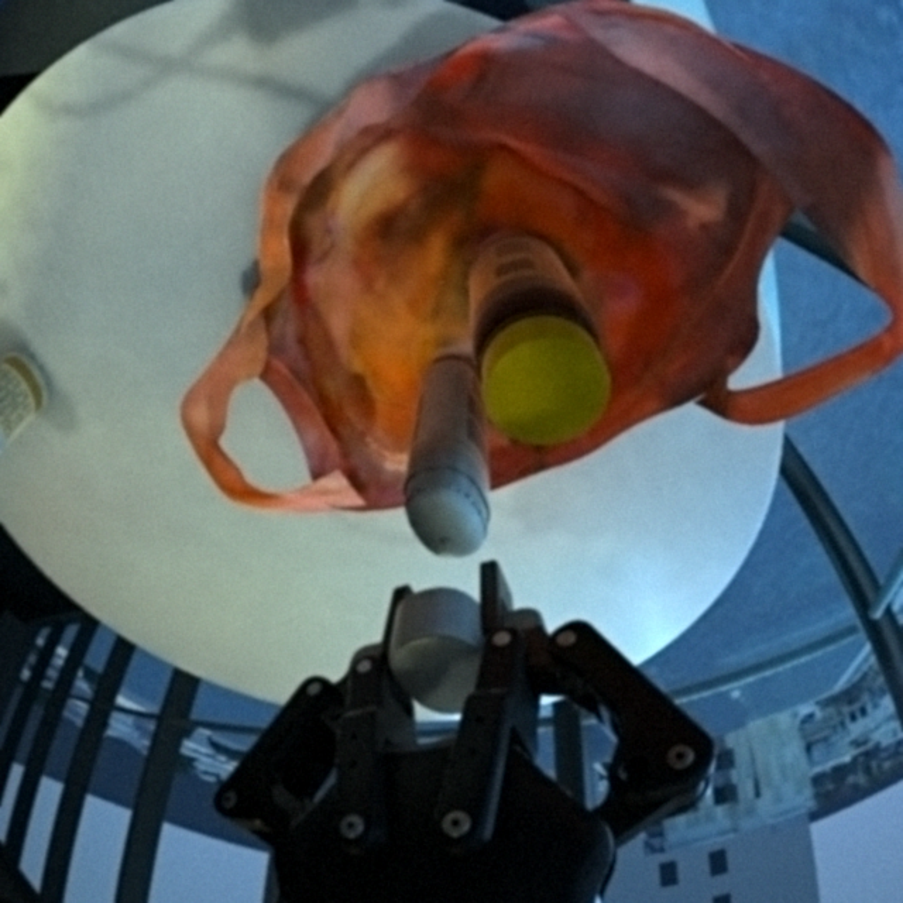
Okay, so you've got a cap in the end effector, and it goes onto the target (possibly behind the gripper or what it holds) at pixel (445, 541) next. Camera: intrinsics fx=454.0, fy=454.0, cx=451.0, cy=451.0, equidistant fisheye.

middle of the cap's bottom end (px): [448, 633]
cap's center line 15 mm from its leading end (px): [447, 666]
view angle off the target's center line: 52°
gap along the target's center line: 34.9 mm
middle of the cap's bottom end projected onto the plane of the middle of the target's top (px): [451, 554]
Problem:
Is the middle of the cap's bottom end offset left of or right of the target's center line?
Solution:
right
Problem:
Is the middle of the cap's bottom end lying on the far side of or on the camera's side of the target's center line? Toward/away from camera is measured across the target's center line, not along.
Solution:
far side
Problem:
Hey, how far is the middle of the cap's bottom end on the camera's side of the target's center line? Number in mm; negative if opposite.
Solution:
-8.3
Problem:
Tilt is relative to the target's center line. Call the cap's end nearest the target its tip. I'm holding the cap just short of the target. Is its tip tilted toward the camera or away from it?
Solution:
Away from the camera.
